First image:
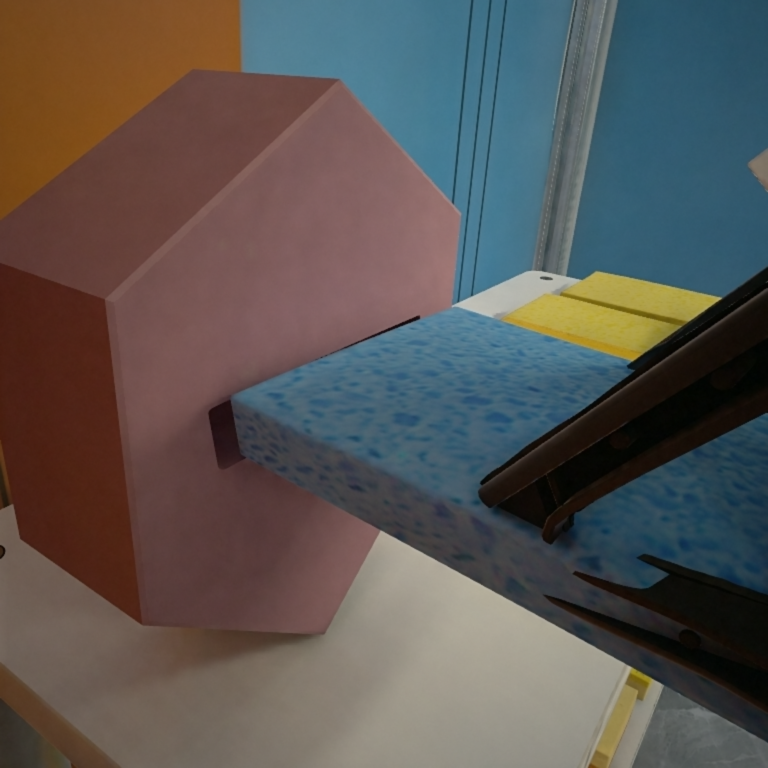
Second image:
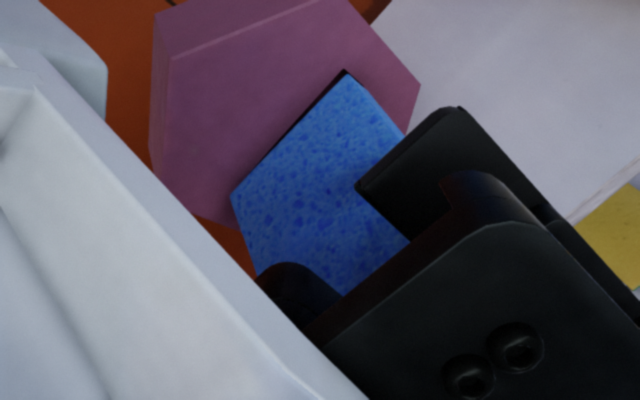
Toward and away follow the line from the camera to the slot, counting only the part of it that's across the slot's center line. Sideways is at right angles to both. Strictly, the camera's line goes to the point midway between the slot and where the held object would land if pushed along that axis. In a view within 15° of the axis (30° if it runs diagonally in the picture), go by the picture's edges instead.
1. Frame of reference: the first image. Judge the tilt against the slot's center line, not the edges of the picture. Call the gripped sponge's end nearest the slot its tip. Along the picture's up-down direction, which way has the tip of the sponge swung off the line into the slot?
Upward
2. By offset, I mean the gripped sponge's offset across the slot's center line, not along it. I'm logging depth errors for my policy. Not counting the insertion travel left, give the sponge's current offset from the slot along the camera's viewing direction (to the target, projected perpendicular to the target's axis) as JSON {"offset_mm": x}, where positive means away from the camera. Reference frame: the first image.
{"offset_mm": -2}
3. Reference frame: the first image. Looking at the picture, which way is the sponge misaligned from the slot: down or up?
Up
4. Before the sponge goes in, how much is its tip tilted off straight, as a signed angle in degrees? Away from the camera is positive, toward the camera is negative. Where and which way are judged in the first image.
+2°
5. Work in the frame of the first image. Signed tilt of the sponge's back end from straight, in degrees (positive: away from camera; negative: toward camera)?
-2°
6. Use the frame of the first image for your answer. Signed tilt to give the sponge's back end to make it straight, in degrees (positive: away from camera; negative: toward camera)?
+2°
